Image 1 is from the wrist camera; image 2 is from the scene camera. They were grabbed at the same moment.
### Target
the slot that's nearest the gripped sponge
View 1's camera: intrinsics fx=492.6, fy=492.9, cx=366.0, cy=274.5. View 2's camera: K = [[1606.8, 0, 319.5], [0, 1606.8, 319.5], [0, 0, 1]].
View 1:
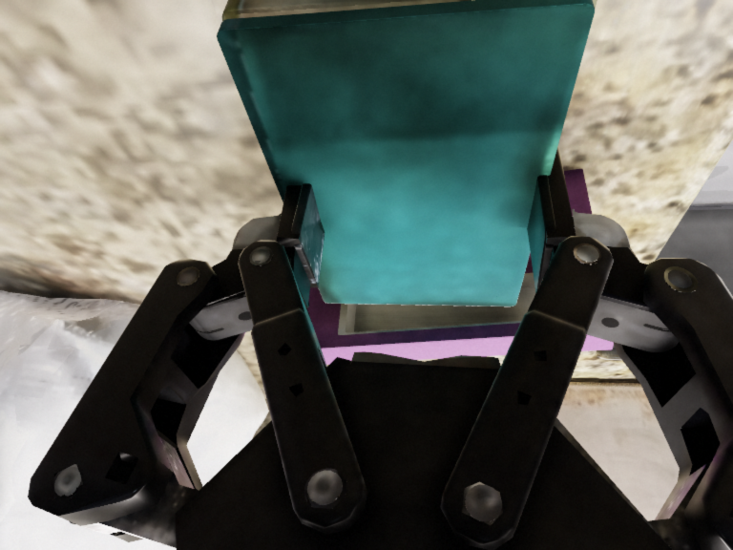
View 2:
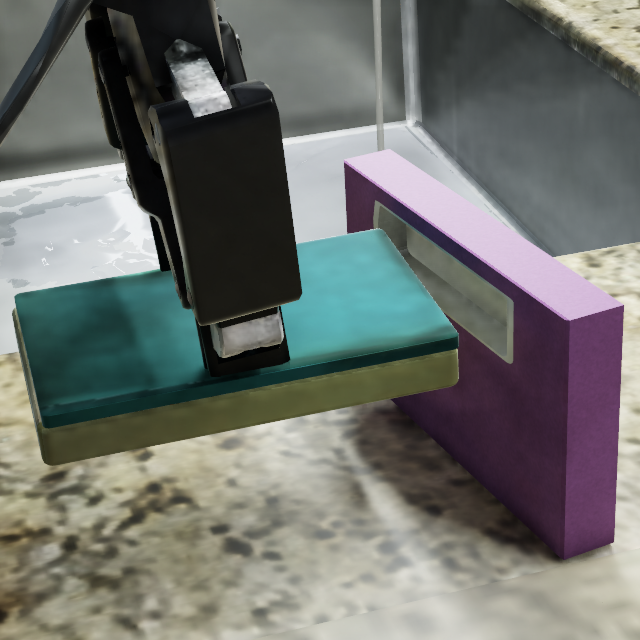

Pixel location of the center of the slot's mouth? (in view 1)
(437, 304)
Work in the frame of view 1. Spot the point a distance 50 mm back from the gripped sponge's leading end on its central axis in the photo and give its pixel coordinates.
(413, 205)
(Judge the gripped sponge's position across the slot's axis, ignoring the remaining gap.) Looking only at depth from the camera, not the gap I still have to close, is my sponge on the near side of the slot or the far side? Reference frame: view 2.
It's on the near side.
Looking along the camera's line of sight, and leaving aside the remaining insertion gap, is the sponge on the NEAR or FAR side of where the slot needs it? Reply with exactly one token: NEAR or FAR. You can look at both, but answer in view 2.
NEAR
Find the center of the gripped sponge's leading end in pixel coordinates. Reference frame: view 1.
(419, 287)
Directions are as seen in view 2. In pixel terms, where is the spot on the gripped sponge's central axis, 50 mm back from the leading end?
(254, 332)
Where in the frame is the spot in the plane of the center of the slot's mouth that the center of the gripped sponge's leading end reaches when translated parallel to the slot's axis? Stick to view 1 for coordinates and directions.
(424, 298)
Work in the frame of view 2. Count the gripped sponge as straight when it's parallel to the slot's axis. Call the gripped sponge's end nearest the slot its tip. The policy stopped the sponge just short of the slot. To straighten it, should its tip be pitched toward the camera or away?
Its tip should be pitched away from the camera.
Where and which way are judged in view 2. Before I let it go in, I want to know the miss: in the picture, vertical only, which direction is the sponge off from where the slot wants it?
Down
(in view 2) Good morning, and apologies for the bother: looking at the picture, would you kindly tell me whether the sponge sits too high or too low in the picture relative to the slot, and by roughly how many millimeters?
Too low, by 5.5 mm
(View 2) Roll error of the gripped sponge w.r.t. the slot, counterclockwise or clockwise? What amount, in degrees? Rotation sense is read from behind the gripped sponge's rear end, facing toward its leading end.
Clockwise, 1°
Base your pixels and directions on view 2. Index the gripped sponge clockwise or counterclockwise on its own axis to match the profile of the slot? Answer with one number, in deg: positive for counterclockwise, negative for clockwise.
1
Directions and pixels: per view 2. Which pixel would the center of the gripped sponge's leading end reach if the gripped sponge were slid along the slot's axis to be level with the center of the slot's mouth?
(447, 293)
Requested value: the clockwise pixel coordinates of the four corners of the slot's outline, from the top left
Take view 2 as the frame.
(377, 203), (507, 298), (507, 360), (379, 259)
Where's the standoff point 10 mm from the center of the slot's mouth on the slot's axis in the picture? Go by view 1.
(432, 293)
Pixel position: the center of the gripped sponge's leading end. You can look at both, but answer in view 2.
(419, 301)
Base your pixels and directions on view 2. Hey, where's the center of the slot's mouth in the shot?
(438, 277)
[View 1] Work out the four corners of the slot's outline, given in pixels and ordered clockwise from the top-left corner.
(349, 292), (535, 274), (541, 319), (345, 333)
